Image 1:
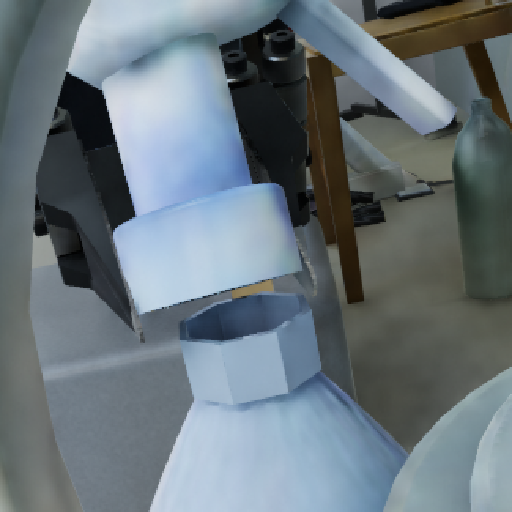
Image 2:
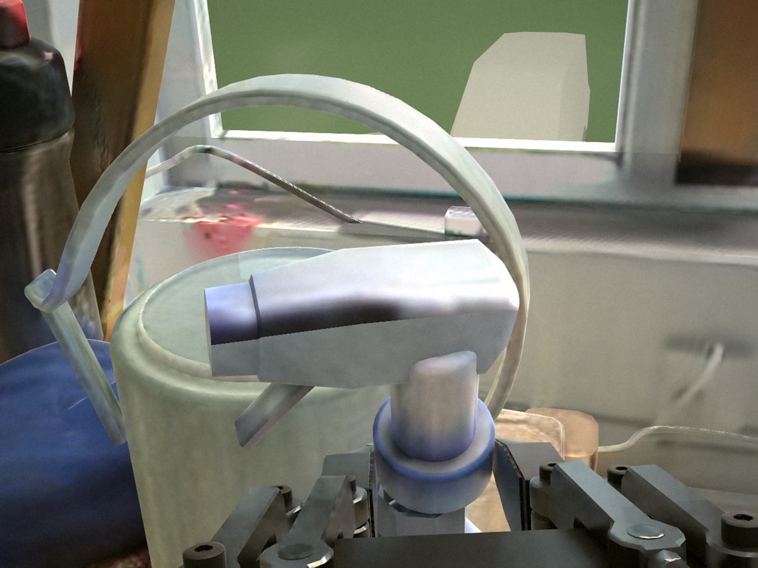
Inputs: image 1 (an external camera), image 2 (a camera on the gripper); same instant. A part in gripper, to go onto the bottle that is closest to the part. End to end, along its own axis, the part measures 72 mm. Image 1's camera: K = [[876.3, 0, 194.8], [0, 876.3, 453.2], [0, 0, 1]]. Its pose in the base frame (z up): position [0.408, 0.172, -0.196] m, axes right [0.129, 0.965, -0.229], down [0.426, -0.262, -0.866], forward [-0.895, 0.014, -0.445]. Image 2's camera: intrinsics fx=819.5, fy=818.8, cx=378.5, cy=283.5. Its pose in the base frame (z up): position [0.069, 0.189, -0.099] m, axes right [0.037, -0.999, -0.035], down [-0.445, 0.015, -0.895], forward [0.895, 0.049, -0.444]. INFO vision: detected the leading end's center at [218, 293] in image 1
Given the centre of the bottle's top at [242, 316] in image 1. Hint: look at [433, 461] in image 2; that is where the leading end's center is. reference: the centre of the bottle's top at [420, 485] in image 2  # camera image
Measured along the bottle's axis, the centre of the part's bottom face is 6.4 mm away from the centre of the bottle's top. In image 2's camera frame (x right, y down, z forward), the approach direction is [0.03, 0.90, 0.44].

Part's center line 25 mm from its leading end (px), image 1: [183, 158]
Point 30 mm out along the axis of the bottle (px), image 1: [207, 157]
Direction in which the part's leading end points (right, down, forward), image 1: [0.26, 0.95, 0.16]
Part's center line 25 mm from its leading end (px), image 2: [433, 405]
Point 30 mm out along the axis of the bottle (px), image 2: [418, 395]
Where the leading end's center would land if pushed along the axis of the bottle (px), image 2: [433, 479]
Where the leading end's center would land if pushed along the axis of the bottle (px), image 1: [225, 325]

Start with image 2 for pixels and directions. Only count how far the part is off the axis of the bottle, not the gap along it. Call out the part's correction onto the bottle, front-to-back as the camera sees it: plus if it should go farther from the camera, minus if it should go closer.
-2.4 mm

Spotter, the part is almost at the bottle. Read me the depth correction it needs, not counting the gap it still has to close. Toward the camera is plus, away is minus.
+2.4 mm

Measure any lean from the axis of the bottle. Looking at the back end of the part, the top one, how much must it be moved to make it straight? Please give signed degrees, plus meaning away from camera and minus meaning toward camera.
+17°

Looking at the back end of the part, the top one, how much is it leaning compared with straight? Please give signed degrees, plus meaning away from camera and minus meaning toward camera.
-17°

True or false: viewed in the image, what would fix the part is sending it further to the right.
False
